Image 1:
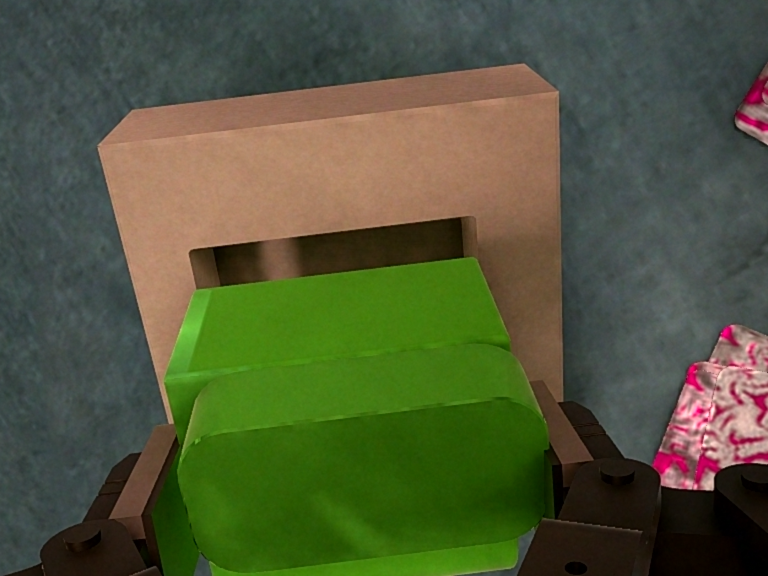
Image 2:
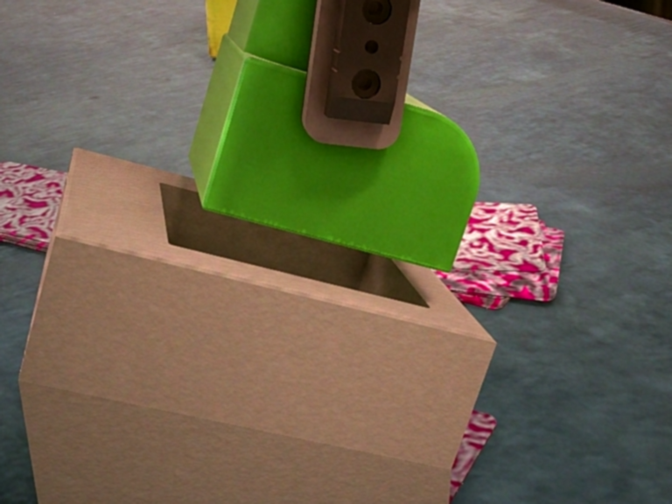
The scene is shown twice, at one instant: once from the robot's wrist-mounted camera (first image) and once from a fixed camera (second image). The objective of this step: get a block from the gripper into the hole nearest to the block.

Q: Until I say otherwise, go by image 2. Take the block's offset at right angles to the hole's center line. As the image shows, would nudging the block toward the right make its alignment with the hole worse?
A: Yes
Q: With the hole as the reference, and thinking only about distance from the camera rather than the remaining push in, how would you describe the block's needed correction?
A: Closer to the camera
